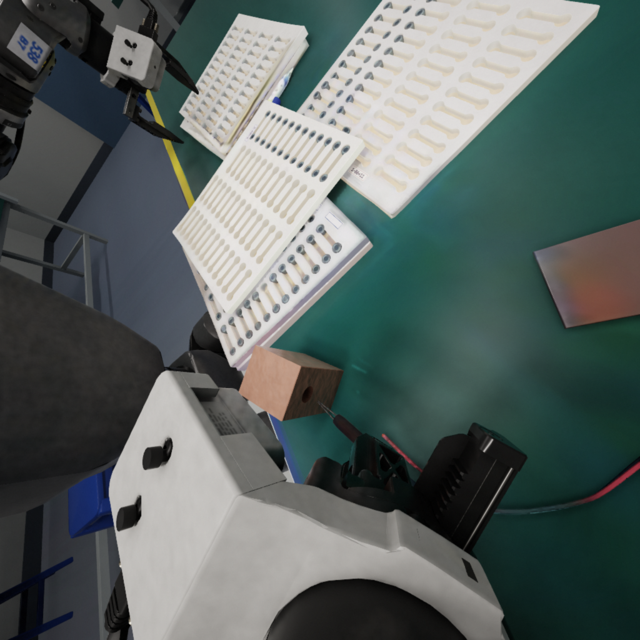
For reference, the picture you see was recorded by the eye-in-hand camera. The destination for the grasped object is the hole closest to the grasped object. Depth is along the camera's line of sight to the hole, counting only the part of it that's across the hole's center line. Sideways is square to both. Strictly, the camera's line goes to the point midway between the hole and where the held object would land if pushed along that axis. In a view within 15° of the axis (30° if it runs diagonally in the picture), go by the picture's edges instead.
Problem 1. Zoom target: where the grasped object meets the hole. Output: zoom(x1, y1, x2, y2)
zoom(290, 340, 390, 440)
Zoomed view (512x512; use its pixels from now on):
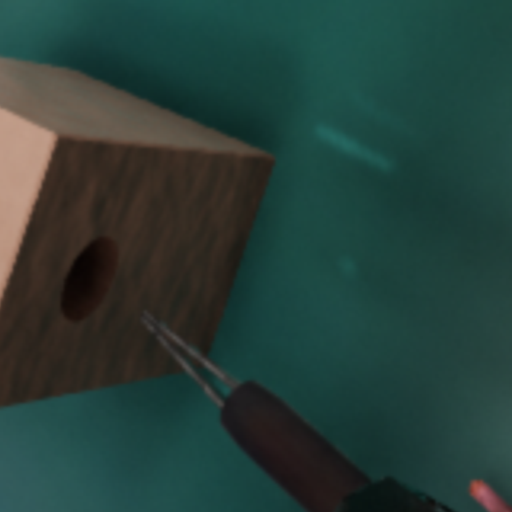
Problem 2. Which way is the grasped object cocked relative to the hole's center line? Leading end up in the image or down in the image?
up
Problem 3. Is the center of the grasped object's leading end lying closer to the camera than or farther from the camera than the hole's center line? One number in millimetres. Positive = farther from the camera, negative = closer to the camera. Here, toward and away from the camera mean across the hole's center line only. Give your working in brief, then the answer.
Leading end at (143, 314), hole at (90, 279)
Gap along the axis ≈ 10.2 mm
Pushed straight in, it lands at (92, 286)
Its miss has a component of 5.7 px farther from the camera
Scale that way ≈ 3.07 px/mm
Offset = 5.7 / 3.07 = 1.9 mm
So: +1.9
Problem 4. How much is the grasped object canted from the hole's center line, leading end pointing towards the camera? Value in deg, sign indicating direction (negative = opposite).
-11
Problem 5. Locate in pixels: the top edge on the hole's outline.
(111, 237)
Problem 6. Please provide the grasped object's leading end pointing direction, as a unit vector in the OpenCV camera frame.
[-0.61, -0.33, 0.72]
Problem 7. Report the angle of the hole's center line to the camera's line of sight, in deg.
61
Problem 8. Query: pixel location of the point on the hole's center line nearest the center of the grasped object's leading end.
(141, 306)
